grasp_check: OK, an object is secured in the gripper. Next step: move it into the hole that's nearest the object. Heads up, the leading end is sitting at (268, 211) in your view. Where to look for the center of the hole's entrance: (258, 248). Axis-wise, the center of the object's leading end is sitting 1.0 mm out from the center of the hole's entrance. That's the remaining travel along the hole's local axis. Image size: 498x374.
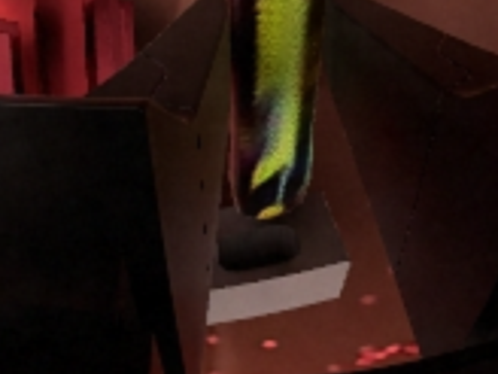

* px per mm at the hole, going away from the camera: 3.3
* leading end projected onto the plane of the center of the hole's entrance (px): (267, 213)
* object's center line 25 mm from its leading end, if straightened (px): (272, 153)
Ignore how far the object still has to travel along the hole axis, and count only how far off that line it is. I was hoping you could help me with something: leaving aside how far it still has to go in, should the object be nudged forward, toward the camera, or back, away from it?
forward
